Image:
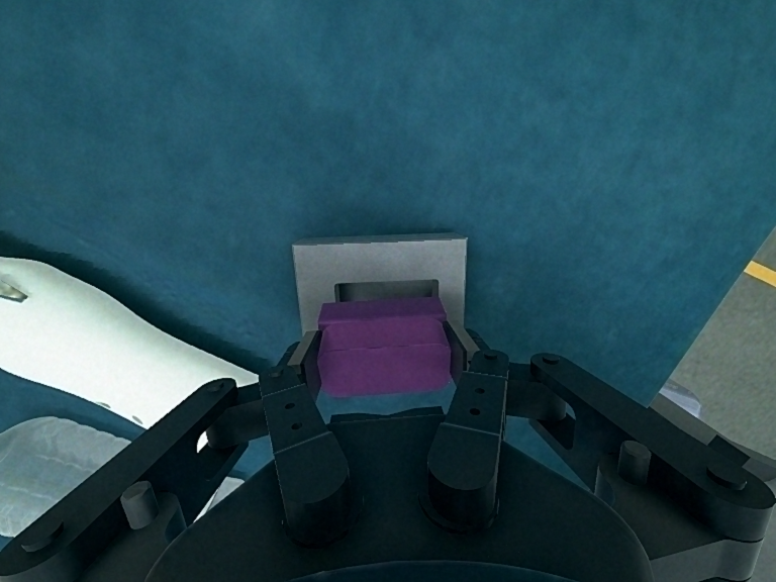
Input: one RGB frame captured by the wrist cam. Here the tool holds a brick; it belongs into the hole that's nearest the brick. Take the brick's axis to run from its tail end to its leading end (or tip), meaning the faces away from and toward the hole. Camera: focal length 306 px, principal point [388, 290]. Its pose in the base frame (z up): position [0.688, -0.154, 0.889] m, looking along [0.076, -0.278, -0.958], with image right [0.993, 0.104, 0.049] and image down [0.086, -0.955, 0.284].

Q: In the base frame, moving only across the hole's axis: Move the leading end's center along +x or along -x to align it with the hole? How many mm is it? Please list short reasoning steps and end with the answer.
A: Move right ≈ 4.4 mm, along [0.98, 0.20, 0.00]
Move to the far side ≈ 0.8 mm, along [0.20, -0.98, 0.00]
x: 4.4 × 0.98 + 0.8 × 0.2 = 4.5 mm
=> +x, 4.5 mm
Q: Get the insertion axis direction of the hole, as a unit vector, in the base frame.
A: [0.00, 0.00, -1.00]
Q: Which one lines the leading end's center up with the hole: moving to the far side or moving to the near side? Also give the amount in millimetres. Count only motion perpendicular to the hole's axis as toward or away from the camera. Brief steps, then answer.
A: Leading end at [382, 323], hole at [387, 306]
Gap along the axis ≈ 29.8 mm
Pushed straight in, it lands at [381, 306]
Its miss has a component of 1.1 px to the near side
Scale that way ≈ 1.42 px/mm
Offset = 1.1 / 1.42 = 0.8 mm
=> far side, 0.8 mm
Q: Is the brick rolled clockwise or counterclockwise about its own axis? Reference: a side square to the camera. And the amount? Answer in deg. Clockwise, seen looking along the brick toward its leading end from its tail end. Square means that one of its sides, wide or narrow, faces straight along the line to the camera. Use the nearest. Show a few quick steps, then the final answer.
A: Across its leading end, its midline runs from [324, 327] to [439, 320]
Square to the camera, that would run from [324, 328] to [439, 319]
So it's rolled about 1° clockwise
=> clockwise, 1°
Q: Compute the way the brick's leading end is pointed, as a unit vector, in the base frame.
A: [-0.03, 0.21, -0.98]
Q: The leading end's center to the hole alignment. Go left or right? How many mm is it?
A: right, 4.4 mm
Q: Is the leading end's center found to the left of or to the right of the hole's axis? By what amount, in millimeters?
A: left, 4.4 mm
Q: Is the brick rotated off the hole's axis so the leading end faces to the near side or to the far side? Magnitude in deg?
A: near side, 12°
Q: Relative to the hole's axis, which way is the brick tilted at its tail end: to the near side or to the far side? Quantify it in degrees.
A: far side, 12°
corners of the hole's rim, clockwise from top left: [333, 283], [438, 279], [438, 328], [338, 333]
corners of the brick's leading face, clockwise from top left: [320, 302], [440, 296], [437, 342], [328, 349]
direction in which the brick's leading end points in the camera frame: [-0.06, -0.48, 0.87]
